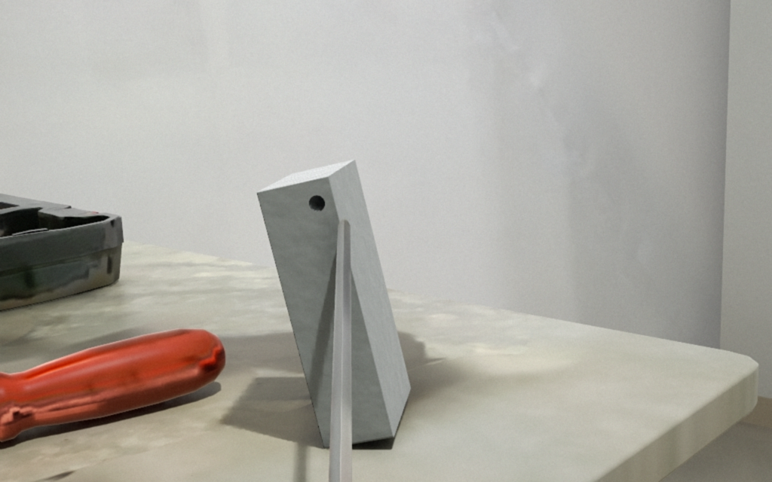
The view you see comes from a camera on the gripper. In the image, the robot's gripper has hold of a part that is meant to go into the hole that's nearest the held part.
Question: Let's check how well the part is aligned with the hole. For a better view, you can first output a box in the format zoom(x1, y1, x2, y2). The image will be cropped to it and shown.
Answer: zoom(280, 140, 420, 280)
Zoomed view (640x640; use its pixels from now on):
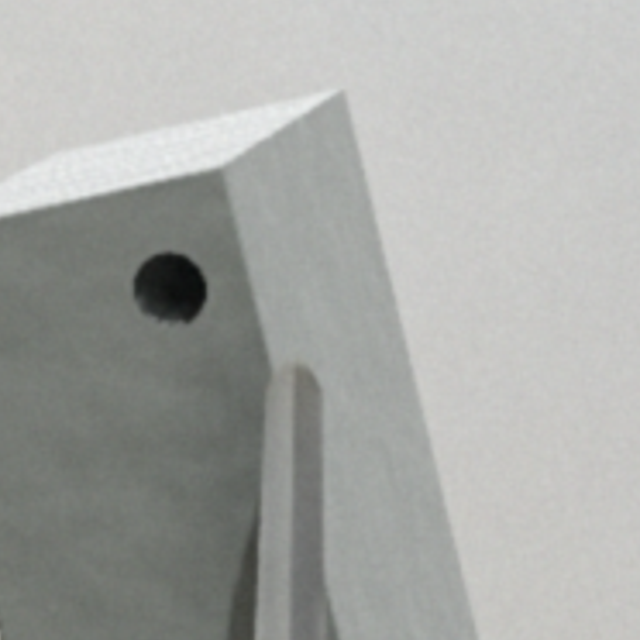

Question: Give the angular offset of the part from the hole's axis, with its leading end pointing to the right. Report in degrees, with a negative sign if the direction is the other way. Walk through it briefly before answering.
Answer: Leading end at (294, 367)
30 mm back along its center line: (291, 513)
If it were straight, that would be at (204, 450)
The difference has a component of 83.8 px to the right
At about 15.26 px/mm, that's 83.8 / 15.26 = 5.5 mm
Its back end leans asin(5.5 / 30) = 11° that way, so its leading end points to the left
Answer: -11

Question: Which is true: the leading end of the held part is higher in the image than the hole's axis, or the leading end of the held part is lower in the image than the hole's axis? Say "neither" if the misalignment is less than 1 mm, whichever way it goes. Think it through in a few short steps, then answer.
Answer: Leading end at (294, 367), hole at (170, 289)
Gap along the axis ≈ 1.6 mm
Pushed straight in, it lands at (299, 363)
Its miss has a component of 69.8 px toward the bottom of the picture
Scale that way ≈ 13.79 px/mm
Offset = 69.8 / 13.79 = 5.1 mm
Answer: Lower

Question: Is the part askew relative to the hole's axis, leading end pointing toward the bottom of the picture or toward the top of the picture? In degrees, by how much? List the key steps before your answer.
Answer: Leading end at (294, 367)
30 mm back along its center line: (291, 513)
If it were straight, that would be at (204, 450)
The difference has a component of 62.4 px toward the bottom of the picture
At about 15.22 px/mm, that's 62.4 / 15.22 = 4.1 mm
Its back end leans asin(4.1 / 30) = 8° that way, so its leading end points toward the top of the picture
Answer: 8 degrees up
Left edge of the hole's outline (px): (132, 289)
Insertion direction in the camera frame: [0.15, -0.20, 0.97]
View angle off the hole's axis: 16 degrees
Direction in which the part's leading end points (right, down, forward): [-0.04, -0.33, 0.94]
